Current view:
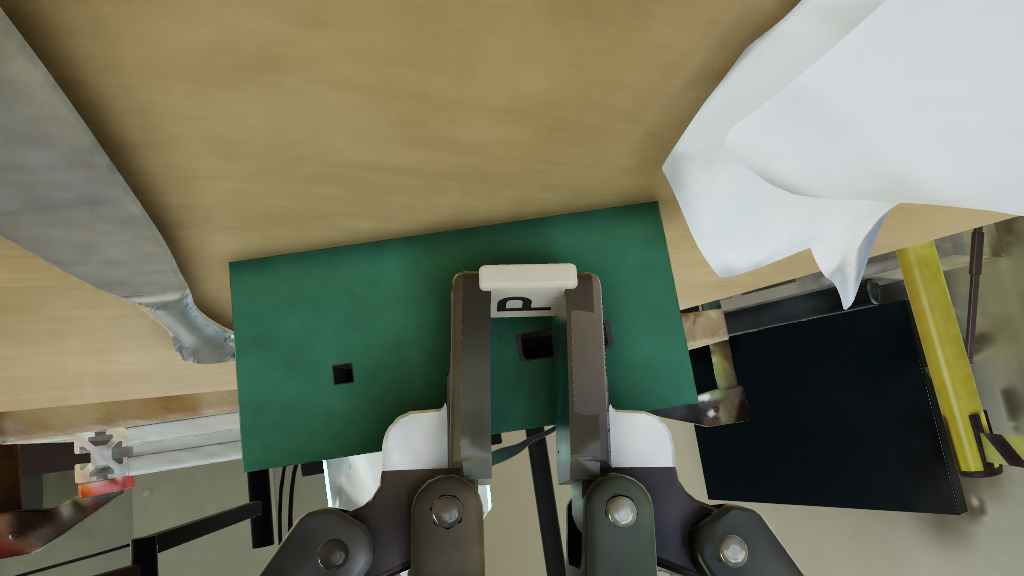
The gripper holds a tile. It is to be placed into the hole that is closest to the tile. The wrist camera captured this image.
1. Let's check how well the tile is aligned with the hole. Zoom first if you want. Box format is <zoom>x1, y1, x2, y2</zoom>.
<zoom>370, 200, 630, 460</zoom>
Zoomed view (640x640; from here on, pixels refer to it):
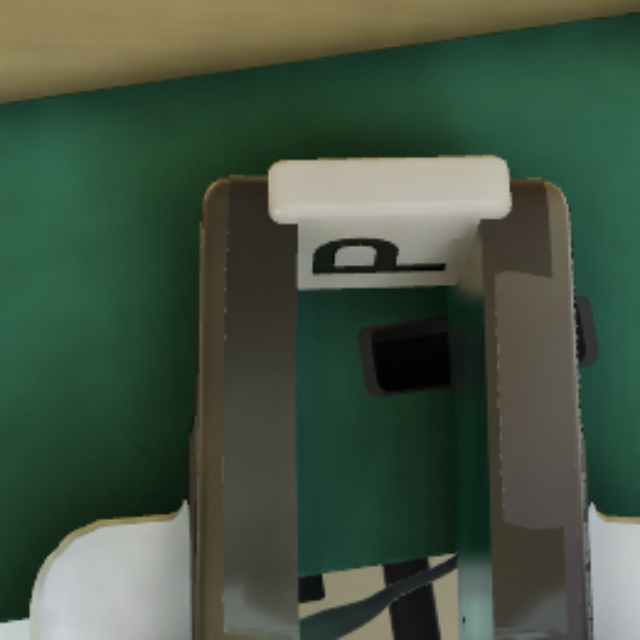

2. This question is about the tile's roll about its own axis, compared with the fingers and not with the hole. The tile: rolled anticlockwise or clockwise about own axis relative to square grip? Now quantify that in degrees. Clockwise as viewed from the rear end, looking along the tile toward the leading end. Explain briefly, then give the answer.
Across its leading end, its midline runs from (266, 267) to (479, 262)
Square in the fingers, that would run from (266, 264) to (479, 266)
So it's rolled about 2° anticlockwise
So: 2° anticlockwise

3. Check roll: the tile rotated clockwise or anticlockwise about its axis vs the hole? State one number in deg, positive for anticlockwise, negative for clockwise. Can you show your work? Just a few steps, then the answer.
Across its leading end, its midline runs from (266, 267) to (479, 262)
Matched to the hole, that would run from (267, 278) to (478, 251)
So it's rolled about 6° clockwise
So: -6

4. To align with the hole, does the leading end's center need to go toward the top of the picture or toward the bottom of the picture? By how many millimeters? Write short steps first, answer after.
Leading end at (373, 265), hole at (478, 346)
Gap along the axis ≈ 13.3 mm
Pushed straight in, it lands at (371, 287)
Its miss has a component of 58.9 px toward the top of the picture
Scale that way ≈ 10.39 px/mm
Offset = 58.9 / 10.39 = 5.7 mm
So: 5.7 mm down

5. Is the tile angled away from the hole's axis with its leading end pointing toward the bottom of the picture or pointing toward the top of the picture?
down
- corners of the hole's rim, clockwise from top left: (369, 330), (577, 299), (588, 362), (379, 393)
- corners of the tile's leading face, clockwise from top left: (265, 242), (477, 237), (481, 287), (267, 293)
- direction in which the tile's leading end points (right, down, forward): [-0.06, 0.36, 0.93]
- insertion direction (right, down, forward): [0.00, 0.19, 0.98]
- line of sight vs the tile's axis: 20°
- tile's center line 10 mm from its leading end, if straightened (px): (375, 245)
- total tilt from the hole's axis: 11°
